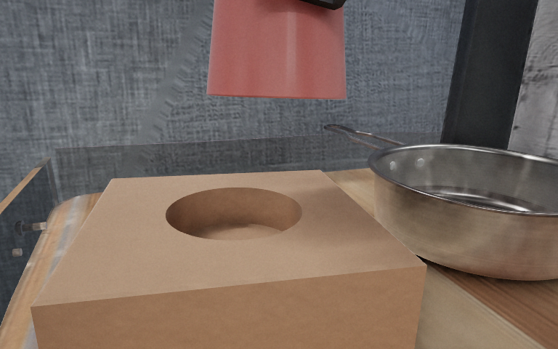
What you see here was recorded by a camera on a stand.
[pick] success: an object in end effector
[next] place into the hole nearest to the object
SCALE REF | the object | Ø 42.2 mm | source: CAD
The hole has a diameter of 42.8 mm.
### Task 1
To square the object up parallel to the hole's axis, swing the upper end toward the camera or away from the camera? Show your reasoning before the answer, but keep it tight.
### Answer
If it were straight, the object would be seen about 84° from end-on
It's seen about 89° from end-on
Its upper end leans 89 - 84 = 5° away from the camera, so its lower end points toward the camera
Final answer: toward

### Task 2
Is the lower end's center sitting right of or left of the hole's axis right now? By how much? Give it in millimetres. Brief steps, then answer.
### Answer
Lower end at (276,97), hole at (235,209)
Gap along the axis ≈ 35.0 mm
Pushed straight in, it lands at (274,203)
Its miss has a component of 39.1 px right
Scale that way ≈ 3.07 px/mm
Offset = 39.1 / 3.07 = 12.7 mm
Final answer: 12.7 mm right

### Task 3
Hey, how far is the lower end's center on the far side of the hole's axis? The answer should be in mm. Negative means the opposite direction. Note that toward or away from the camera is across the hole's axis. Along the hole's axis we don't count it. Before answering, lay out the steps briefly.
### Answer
Lower end at (276,97), hole at (235,209)
Gap along the axis ≈ 35.0 mm
Pushed straight in, it lands at (274,203)
Its miss has a component of 5.4 px away from the camera
Scale that way ≈ 1.15 px/mm
Offset = 5.4 / 1.15 = 4.7 mm
Final answer: +4.7

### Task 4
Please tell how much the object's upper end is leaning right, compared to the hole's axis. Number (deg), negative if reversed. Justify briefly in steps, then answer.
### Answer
Lower end at (276,97)
20 mm back along its center line: (278,27)
If it were straight, that would be at (277,27)
The difference has a component of 0.7 px right
At about 3.41 px/mm, that's 0.7 / 3.41 = 0.2 mm
Its upper end leans asin(0.2 / 20) = 1° that way, so its lower end points left
Final answer: +1
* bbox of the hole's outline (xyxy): [165, 187, 302, 240]
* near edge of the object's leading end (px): (281,98)
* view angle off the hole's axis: 68°
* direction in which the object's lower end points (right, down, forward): [-0.03, 0.98, 0.21]
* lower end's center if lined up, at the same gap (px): (233,97)
